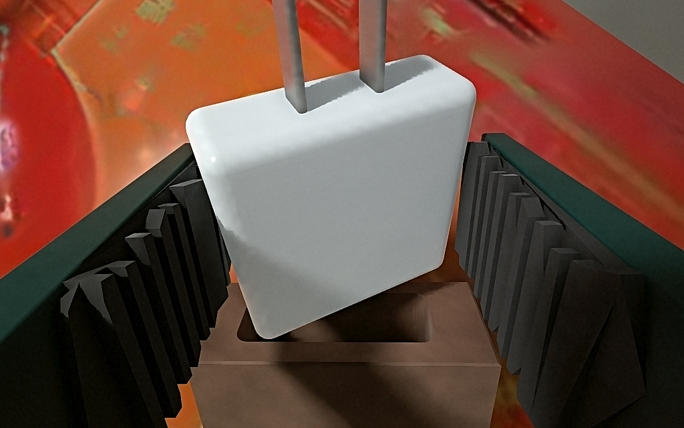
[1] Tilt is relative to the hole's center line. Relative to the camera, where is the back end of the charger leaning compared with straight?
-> Toward the camera
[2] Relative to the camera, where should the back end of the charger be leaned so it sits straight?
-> Away from the camera
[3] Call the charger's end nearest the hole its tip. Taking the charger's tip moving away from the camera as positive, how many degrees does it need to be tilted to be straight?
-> -16°
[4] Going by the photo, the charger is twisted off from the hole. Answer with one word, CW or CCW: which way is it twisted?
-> CCW
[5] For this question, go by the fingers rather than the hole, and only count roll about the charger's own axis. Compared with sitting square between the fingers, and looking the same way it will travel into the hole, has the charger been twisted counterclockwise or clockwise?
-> counterclockwise
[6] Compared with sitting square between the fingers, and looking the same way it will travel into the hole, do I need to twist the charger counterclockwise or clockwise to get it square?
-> clockwise
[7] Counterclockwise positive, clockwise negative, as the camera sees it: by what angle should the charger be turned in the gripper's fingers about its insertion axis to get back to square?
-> -25°
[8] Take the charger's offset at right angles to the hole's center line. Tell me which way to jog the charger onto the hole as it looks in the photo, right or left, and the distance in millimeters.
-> Left, 2.5 millimeters
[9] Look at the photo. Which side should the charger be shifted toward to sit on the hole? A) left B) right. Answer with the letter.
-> A
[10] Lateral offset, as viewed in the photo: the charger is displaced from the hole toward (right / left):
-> Right
